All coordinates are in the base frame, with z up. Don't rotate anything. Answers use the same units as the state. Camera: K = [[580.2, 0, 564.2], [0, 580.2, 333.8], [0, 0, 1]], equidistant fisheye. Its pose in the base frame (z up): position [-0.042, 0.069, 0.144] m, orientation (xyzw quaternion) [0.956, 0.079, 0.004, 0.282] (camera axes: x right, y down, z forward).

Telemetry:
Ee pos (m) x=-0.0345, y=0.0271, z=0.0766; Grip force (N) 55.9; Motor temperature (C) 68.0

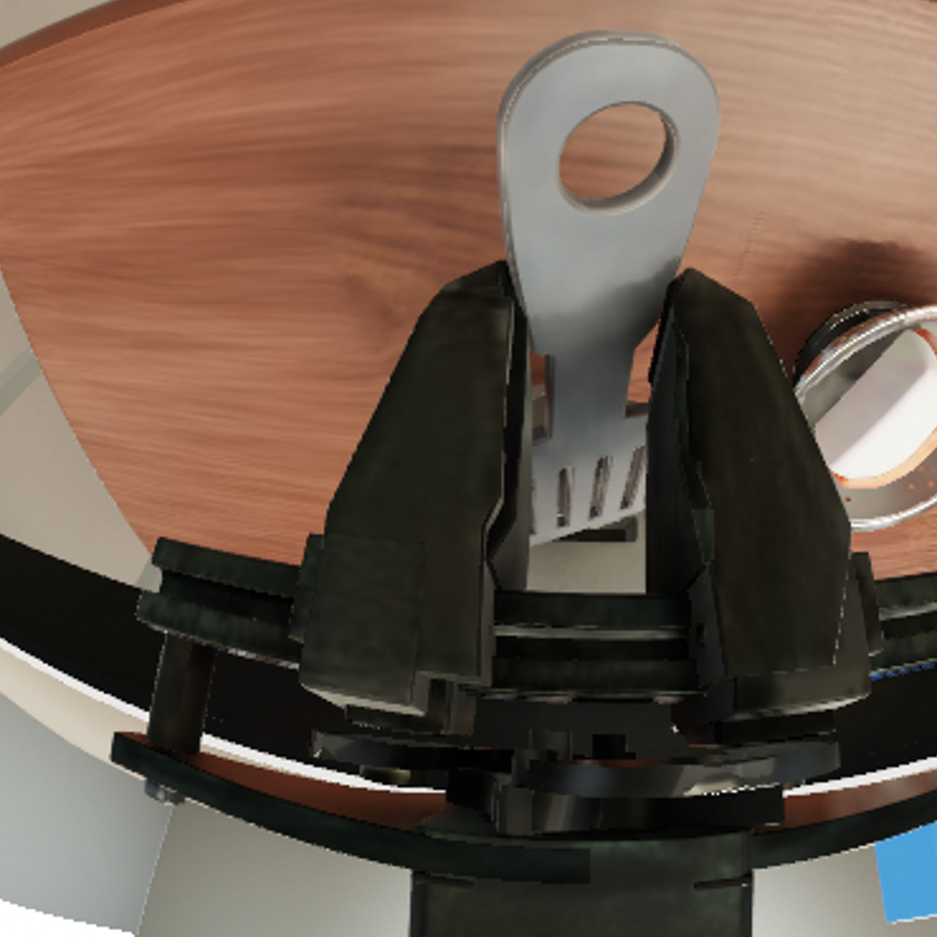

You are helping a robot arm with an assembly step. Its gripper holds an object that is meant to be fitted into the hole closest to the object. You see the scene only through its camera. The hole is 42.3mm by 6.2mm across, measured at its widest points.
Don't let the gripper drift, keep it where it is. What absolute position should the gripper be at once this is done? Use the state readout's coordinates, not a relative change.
x=-0.0345, y=0.0271, z=0.0766

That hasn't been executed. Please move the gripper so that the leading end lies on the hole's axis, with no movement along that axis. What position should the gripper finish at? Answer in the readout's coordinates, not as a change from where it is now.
x=-0.0416, y=0.0264, z=0.0760

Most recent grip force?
55.9 N
